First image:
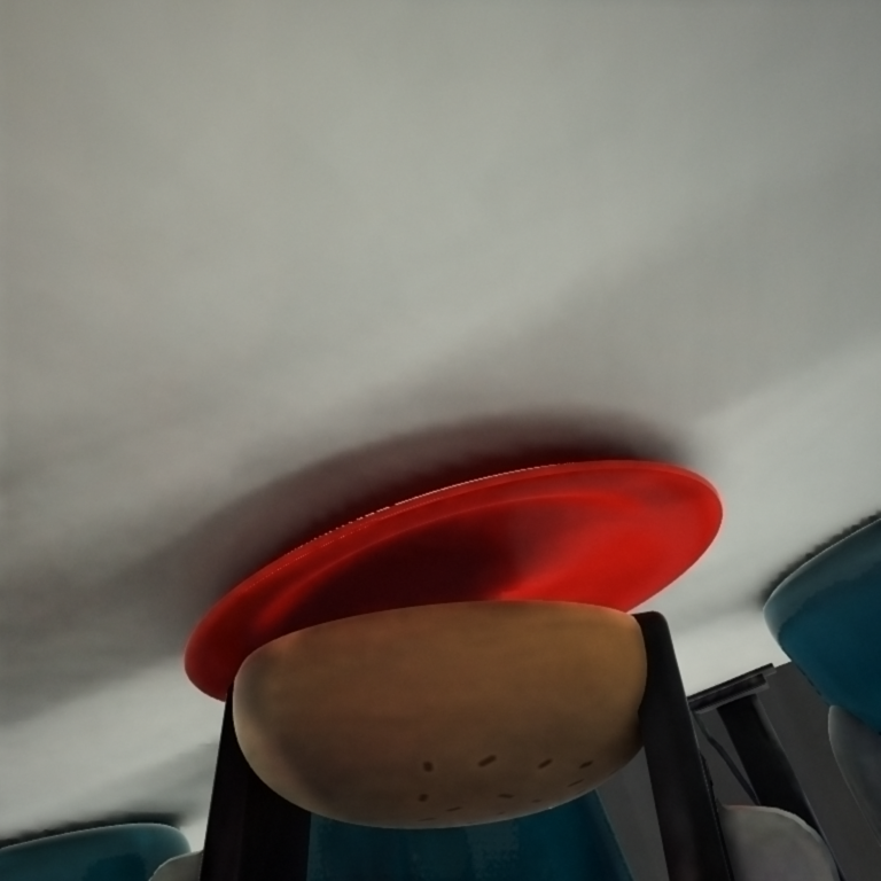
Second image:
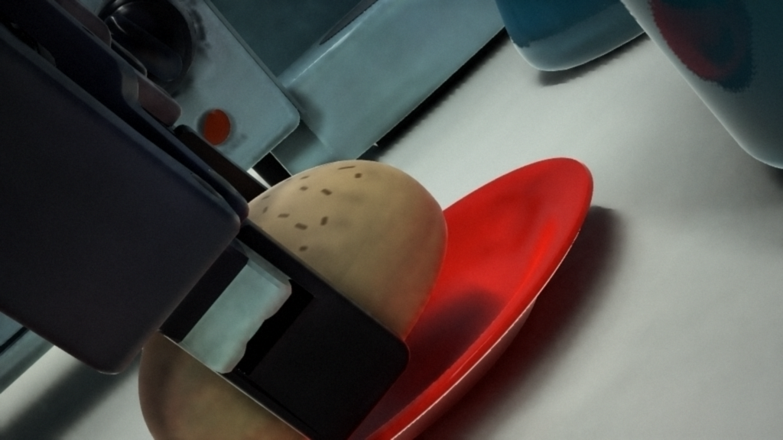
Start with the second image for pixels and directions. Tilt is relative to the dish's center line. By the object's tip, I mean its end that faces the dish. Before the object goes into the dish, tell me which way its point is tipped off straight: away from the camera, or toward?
Away
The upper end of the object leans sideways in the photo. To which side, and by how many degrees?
Left, 4°
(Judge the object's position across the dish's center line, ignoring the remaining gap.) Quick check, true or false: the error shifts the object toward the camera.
True
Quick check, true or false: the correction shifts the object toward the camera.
False
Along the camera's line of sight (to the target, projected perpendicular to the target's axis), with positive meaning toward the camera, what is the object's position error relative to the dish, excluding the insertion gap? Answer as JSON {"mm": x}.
{"mm": 1.7}
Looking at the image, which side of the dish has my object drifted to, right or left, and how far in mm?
Left, 9.0 mm
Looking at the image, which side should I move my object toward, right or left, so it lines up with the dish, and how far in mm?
Right, 9.0 mm
